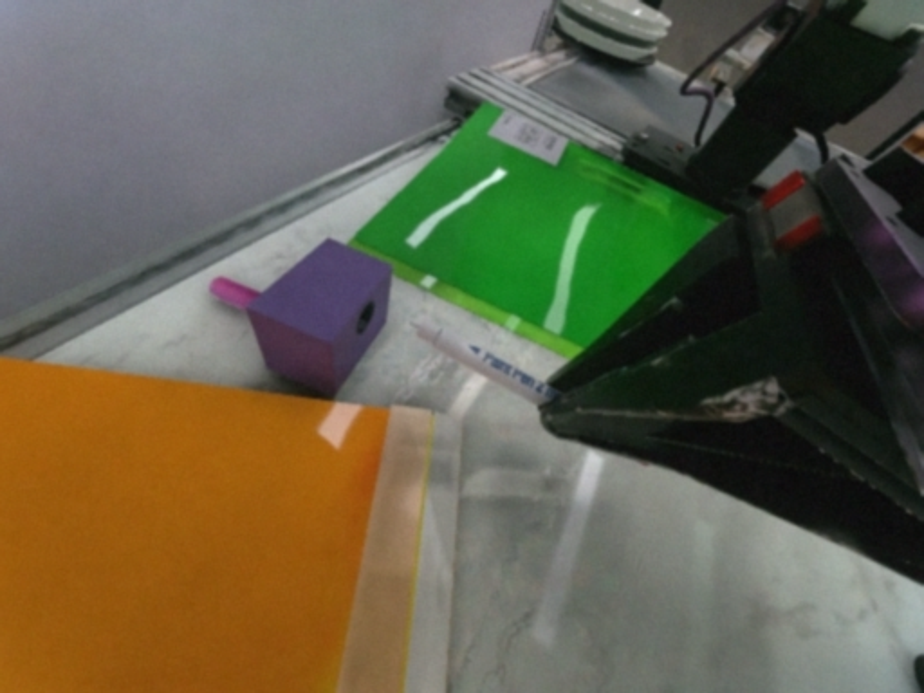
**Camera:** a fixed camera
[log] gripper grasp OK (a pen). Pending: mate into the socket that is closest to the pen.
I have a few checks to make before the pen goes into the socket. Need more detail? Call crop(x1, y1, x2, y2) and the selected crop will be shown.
crop(320, 230, 510, 420)
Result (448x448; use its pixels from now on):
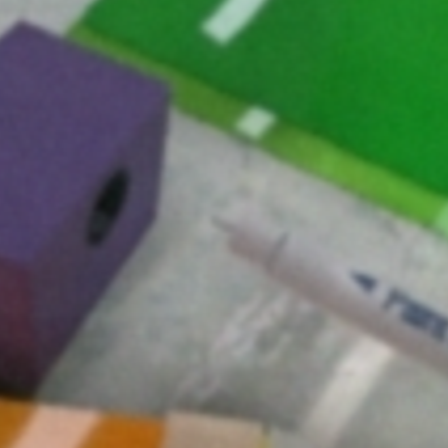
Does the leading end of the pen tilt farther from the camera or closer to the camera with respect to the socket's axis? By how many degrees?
farther, 4°
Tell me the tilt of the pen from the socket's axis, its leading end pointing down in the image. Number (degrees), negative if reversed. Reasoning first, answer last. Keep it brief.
Leading end at [211, 215]
30 mm back along its center line: [363, 299]
If it were straight, that would be at [371, 283]
The difference has a component of 18.3 px down in the image
At about 5.83 px/mm, that's 18.3 / 5.83 = 3.1 mm
Its rear end leans asin(3.1 / 30) = 6° that way, so its leading end points up in the image
Answer: -6
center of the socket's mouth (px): [108, 207]
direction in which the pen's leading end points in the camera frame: [-0.87, -0.48, 0.06]
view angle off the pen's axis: 76°
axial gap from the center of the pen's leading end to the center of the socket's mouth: 18.8 mm
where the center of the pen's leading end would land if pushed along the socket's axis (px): [111, 172]
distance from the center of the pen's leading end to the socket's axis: 8.6 mm
